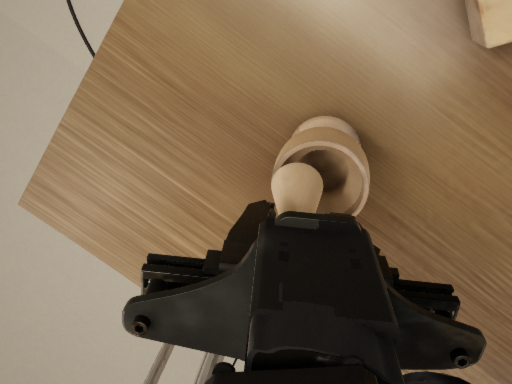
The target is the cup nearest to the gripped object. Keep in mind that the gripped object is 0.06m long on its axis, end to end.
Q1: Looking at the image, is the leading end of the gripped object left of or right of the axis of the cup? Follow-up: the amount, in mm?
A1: left, 10.7 mm
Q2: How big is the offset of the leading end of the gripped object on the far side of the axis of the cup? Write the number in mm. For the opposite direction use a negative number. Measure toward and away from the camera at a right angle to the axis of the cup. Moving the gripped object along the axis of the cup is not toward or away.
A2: -0.2
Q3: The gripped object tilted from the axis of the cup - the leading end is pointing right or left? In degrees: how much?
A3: left, 5°
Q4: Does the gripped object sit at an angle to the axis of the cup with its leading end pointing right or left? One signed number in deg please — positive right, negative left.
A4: -5
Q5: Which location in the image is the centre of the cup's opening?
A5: [319, 187]
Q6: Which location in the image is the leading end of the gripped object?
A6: [297, 185]
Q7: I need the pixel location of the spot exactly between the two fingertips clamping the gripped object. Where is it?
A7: [295, 230]
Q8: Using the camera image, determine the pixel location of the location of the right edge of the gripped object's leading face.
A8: [322, 189]
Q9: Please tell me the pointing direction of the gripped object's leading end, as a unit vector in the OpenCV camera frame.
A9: [0.08, -0.47, 0.88]
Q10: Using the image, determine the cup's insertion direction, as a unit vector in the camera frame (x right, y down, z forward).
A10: [0.17, -0.39, 0.90]
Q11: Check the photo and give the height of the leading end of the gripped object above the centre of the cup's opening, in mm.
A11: 3.6 mm
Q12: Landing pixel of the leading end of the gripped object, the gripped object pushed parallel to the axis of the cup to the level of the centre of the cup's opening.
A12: [297, 183]
